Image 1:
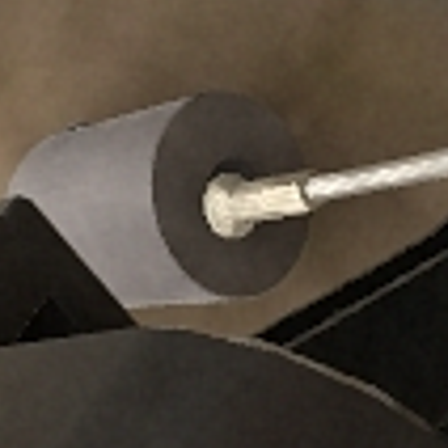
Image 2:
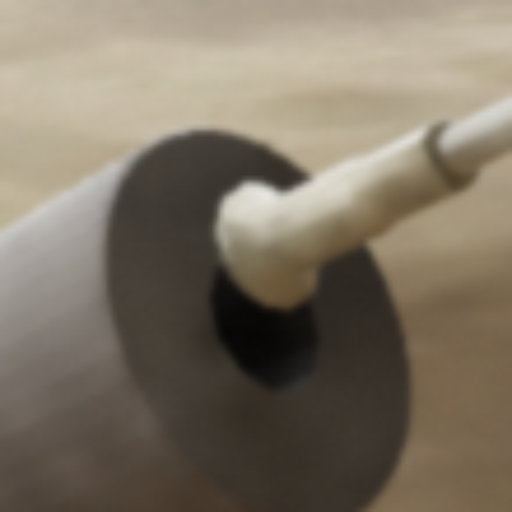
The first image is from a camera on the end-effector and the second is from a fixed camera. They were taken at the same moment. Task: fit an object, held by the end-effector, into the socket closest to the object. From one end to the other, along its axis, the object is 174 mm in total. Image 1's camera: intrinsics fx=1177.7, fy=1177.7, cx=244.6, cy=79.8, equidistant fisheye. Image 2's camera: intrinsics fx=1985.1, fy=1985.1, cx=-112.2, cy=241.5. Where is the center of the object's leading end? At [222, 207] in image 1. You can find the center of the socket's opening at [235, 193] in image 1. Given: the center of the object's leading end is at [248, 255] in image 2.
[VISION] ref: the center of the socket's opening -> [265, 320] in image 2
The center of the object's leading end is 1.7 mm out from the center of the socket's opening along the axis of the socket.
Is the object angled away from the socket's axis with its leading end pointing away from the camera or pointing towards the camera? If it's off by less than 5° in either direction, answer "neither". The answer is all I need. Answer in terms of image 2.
neither
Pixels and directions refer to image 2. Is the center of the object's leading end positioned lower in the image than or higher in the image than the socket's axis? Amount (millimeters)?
5 mm higher
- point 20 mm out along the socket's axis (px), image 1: [334, 176]
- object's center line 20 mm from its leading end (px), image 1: [322, 188]
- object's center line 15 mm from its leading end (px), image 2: [412, 174]
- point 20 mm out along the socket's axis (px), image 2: [486, 216]
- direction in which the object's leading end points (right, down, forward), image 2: [-0.58, 0.36, 0.73]
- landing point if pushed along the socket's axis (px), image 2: [231, 264]
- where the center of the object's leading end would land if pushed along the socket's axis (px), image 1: [214, 208]
